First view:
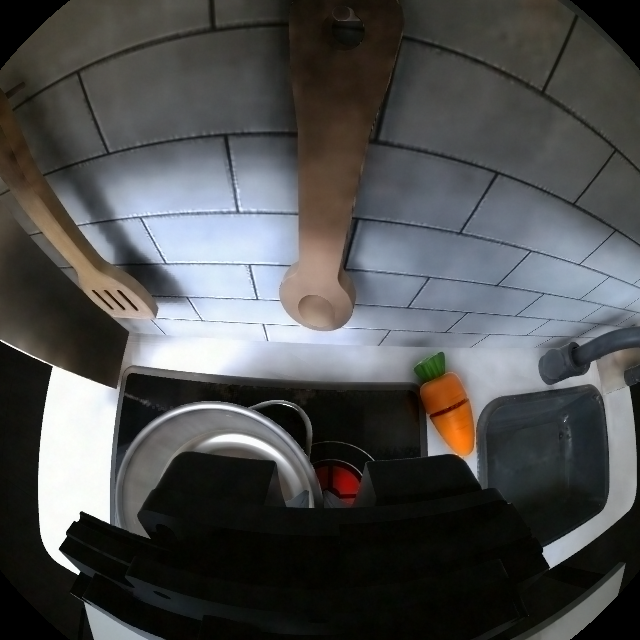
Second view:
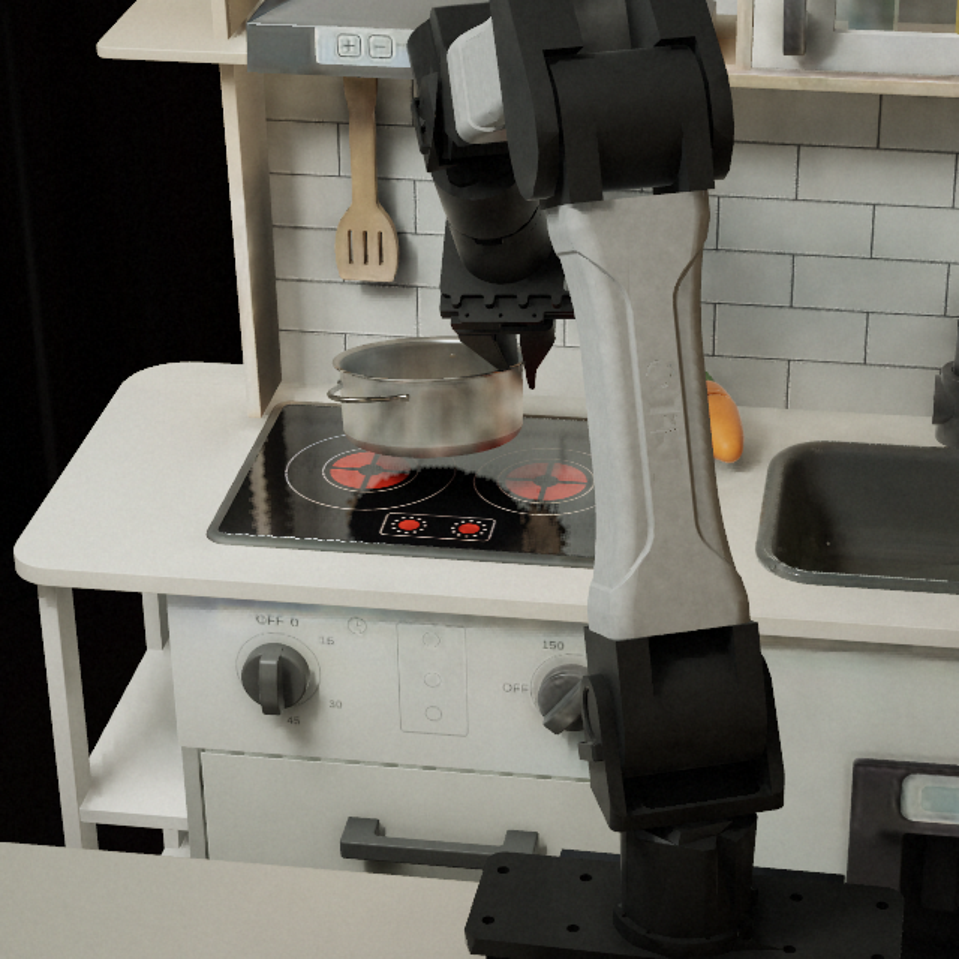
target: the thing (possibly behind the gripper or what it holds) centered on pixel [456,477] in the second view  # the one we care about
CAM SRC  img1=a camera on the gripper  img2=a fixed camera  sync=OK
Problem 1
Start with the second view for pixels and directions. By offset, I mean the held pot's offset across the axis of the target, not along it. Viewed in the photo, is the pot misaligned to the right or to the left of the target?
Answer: Left

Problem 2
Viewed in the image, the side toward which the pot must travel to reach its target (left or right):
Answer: Right

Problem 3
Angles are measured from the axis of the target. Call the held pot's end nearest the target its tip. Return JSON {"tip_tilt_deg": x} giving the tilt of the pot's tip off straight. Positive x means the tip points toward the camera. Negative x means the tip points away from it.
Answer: {"tip_tilt_deg": 12}
